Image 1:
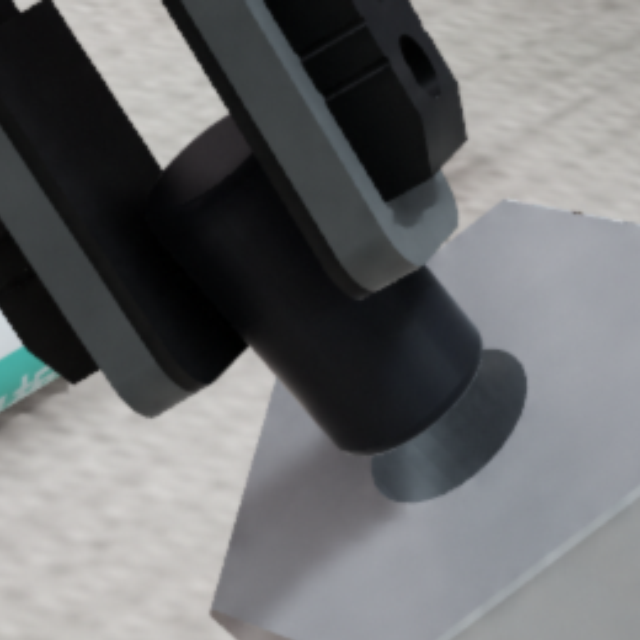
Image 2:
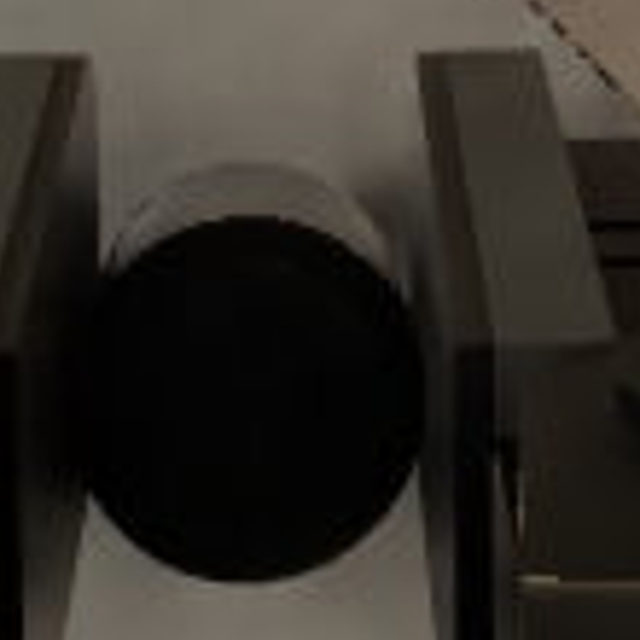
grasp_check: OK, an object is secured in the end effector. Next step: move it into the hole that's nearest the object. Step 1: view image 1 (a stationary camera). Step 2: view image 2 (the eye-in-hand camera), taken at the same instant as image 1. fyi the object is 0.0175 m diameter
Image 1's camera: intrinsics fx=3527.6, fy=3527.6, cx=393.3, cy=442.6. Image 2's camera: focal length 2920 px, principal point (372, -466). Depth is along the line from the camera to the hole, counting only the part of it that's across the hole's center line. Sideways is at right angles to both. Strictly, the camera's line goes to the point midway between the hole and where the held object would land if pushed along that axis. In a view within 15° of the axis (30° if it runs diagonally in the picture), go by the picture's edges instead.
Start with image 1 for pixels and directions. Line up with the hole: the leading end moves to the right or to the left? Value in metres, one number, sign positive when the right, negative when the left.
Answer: 0.000
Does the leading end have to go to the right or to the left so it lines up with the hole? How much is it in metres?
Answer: 0.000 m
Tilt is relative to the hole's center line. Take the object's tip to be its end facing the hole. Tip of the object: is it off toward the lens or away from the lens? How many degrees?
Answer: Toward the lens, 9°
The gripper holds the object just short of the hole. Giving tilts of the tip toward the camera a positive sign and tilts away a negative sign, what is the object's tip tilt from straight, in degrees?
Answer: +9°
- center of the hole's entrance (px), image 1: (448, 425)
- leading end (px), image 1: (415, 397)
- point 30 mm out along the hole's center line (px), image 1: (257, 231)
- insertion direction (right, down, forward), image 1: [0.59, 0.59, 0.56]
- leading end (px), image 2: (250, 310)
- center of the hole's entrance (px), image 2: (245, 316)
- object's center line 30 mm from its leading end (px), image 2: (248, 398)
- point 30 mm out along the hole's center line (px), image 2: (238, 293)
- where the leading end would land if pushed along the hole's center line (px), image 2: (251, 313)
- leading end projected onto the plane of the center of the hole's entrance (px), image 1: (445, 428)
